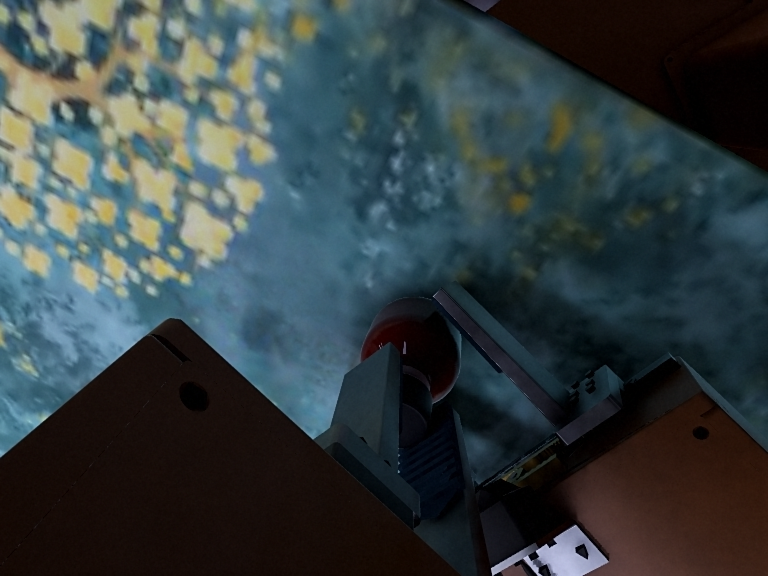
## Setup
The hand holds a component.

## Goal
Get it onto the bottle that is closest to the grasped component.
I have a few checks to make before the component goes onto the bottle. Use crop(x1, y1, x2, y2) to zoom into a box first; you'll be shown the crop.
crop(330, 330, 440, 440)
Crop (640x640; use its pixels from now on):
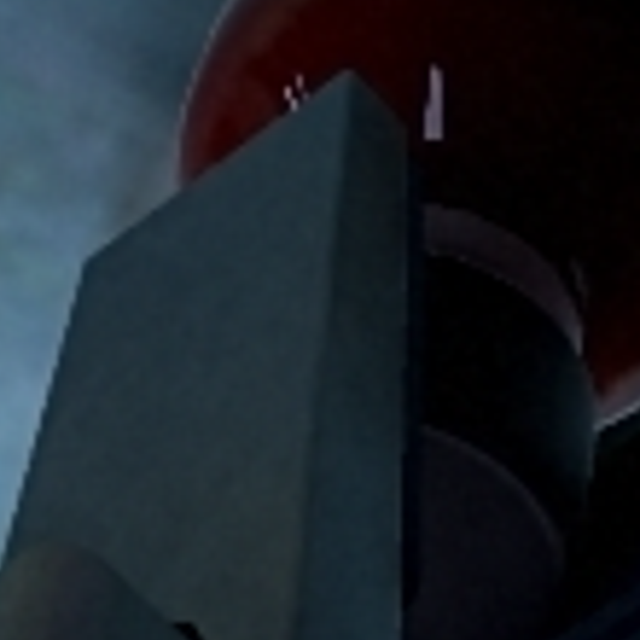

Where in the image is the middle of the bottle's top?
(417, 385)

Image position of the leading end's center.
(402, 398)

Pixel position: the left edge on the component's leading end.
(213, 353)

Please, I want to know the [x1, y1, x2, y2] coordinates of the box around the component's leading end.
[213, 243, 596, 543]

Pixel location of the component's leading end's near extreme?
(438, 250)

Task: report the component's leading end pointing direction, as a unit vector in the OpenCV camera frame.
[0.16, -0.46, 0.87]

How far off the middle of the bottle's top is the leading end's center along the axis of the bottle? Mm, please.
4.3 mm

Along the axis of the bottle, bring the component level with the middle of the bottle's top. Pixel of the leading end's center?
(412, 360)

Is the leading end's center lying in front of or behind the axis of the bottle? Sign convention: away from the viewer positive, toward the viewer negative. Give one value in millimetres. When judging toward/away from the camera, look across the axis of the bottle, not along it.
-1.9

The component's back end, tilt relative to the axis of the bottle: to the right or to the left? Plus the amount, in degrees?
1.7° right

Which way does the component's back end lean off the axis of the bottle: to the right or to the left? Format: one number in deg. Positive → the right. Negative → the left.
1.7

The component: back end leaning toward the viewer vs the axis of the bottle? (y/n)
no
